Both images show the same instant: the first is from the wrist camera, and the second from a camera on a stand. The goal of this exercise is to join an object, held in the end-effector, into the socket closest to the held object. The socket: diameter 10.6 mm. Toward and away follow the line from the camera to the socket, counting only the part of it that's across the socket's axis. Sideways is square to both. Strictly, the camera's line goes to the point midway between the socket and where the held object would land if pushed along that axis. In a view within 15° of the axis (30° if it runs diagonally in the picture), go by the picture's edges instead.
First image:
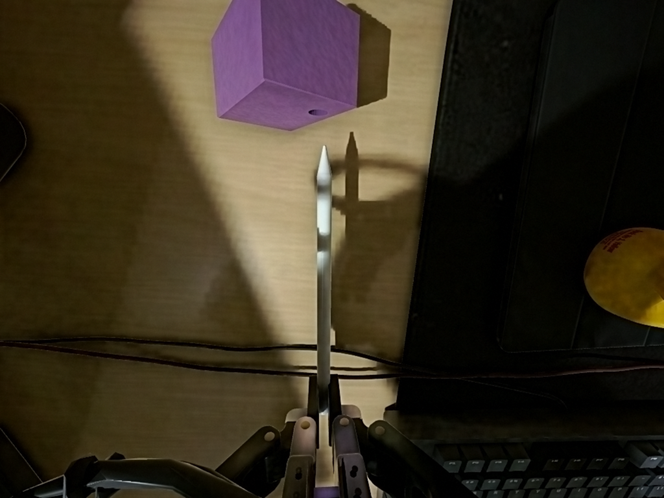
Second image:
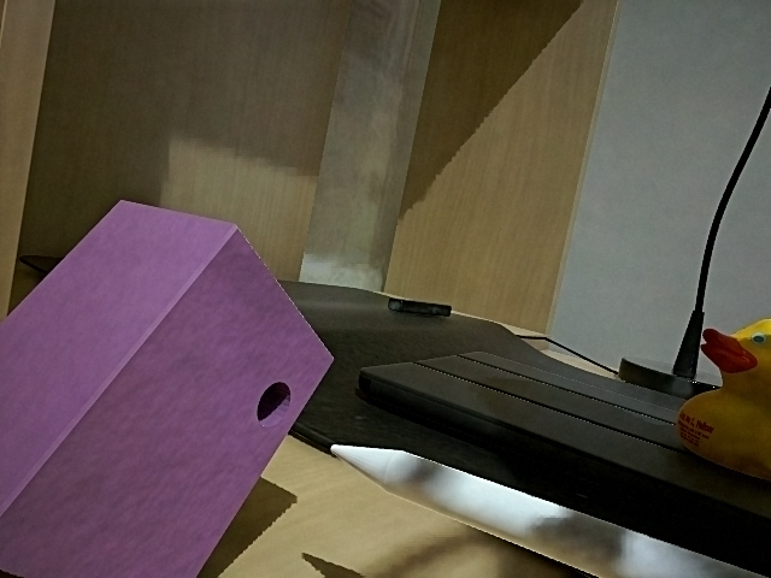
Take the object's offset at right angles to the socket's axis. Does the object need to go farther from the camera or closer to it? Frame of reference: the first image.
Closer to the camera, by 5.4 mm.

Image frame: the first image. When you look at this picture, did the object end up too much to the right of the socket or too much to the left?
right

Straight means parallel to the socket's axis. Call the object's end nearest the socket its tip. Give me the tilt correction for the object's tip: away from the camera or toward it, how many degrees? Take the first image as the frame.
Toward the camera, 4°
